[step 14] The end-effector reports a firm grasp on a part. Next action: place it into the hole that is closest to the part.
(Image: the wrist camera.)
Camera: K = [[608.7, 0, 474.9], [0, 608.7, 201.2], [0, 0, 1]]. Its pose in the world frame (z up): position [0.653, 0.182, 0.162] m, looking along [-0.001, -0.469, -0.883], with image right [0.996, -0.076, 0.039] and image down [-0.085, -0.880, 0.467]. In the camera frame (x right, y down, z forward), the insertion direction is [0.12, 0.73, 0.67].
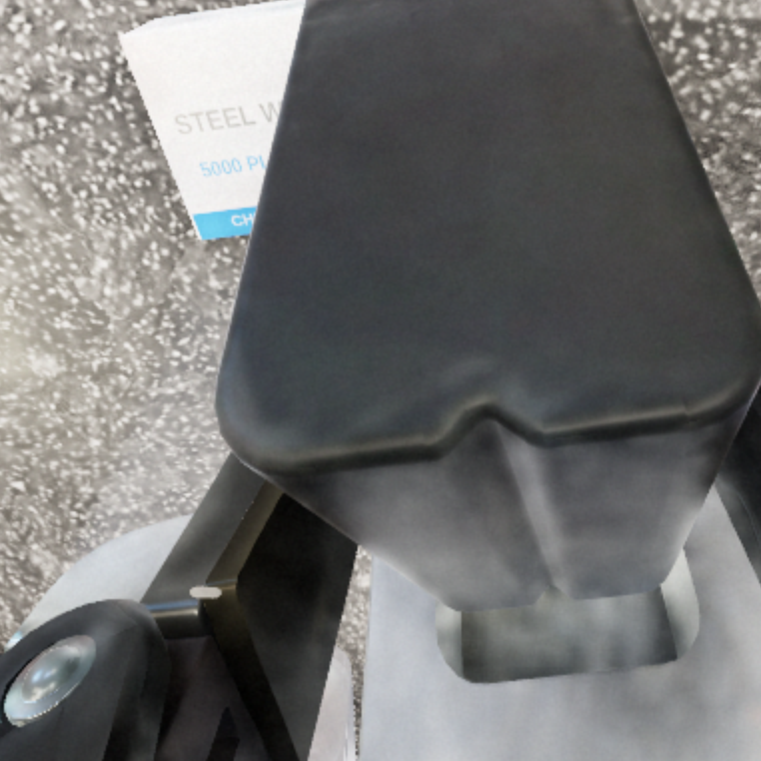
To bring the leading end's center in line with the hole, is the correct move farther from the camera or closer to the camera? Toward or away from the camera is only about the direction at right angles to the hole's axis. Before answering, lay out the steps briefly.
Leading end at [532, 411], hole at [545, 465]
Gap along the axis ≈ 6.2 mm
Pushed straight in, it lands at [534, 427]
Its miss has a component of 38.7 px farther from the camera
Scale that way ≈ 5.35 px/mm
Offset = 38.7 / 5.35 = 7.2 mm
Final answer: closer
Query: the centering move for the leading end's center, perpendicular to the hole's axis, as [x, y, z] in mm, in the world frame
[1.0, -1.8, 7.1]
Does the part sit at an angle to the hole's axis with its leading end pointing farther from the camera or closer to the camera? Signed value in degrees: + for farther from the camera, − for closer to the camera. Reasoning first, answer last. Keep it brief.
If it were straight, the part would be seen about 28° from end-on
It's seen about 21° from end-on
Its rear end leans 28 - 21 = 7° closer to the camera, so its leading end points farther from the camera
Final answer: 7
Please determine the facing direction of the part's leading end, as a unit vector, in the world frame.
[0.10, -0.93, -0.37]
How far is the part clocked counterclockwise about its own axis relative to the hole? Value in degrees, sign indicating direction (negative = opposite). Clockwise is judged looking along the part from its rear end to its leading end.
-1
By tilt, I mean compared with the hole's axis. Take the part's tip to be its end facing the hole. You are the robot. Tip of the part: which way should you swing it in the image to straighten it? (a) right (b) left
b
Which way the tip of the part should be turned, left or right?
It should be turned to the left.
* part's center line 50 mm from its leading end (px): [496, 252]
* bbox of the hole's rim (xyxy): [433, 316, 715, 688]
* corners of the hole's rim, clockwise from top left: [433, 337], [618, 316], [715, 662], [435, 688]
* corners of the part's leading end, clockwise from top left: [426, 286], [607, 262], [687, 594], [427, 617]
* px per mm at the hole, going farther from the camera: 5.6
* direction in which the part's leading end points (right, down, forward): [0.15, 0.63, 0.76]
